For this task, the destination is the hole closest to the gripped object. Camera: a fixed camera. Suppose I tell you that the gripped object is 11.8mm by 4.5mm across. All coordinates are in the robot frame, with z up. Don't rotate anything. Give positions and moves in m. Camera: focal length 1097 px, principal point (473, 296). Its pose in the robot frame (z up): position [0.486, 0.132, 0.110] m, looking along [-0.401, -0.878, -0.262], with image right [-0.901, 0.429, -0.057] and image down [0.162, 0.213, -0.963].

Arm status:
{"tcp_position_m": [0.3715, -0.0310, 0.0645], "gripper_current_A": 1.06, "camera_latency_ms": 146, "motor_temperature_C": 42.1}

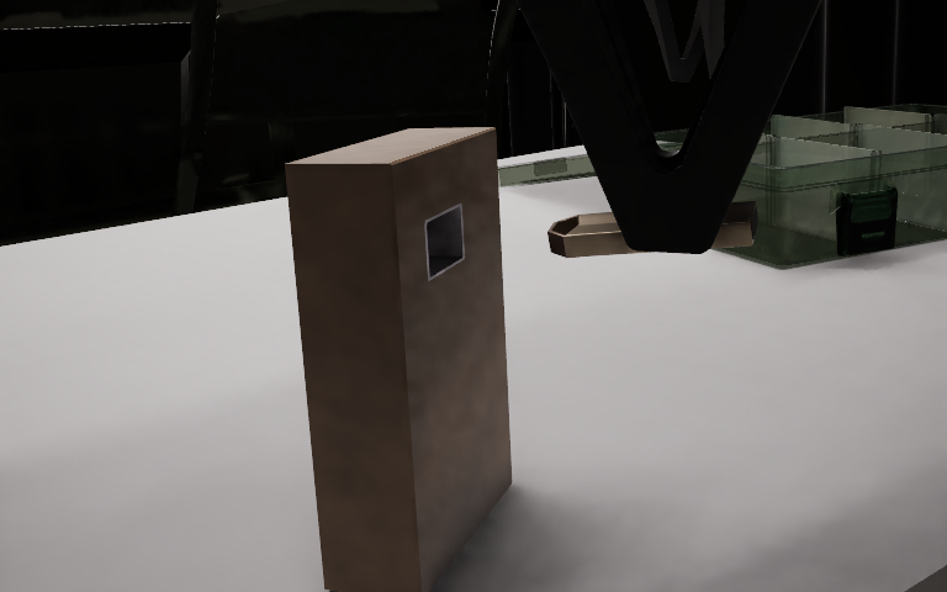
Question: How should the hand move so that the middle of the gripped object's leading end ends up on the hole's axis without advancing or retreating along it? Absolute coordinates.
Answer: [0.3753, -0.0272, 0.0646]
